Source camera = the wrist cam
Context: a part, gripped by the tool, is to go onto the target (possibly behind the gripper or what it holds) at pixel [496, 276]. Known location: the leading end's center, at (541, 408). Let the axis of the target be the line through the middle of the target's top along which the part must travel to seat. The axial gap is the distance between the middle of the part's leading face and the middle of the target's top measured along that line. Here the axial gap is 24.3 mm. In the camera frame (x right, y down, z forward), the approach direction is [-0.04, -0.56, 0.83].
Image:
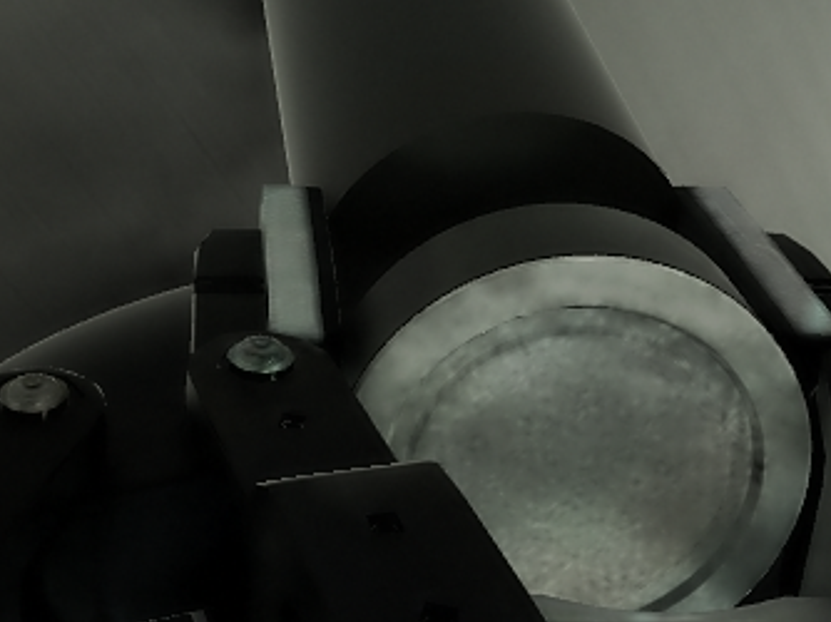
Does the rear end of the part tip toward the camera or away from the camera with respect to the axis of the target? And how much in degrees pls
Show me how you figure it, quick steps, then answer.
If it were straight, the part would be seen about 42° from end-on
It's seen about 30° from end-on
Its rear end leans 42 - 30 = 12° toward the camera, so its leading end points away from the camera
Final answer: toward, 12 degrees
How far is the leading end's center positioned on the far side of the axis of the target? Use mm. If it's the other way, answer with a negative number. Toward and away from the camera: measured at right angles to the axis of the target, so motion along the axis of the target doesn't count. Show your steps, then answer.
Leading end at (541, 408), target at (496, 276)
Gap along the axis ≈ 24.3 mm
Pushed straight on, it lands at (493, 260)
Its miss has a component of 16.1 px toward the camera
Scale that way ≈ 7.53 px/mm
Offset = 16.1 / 7.53 = 2.1 mm
Final answer: -2.1
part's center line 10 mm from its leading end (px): (562, 462)
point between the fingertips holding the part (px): (483, 257)
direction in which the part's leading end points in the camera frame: [0.01, -0.37, 0.93]
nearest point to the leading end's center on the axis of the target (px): (544, 425)
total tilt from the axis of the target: 13 degrees
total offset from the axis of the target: 2.1 mm
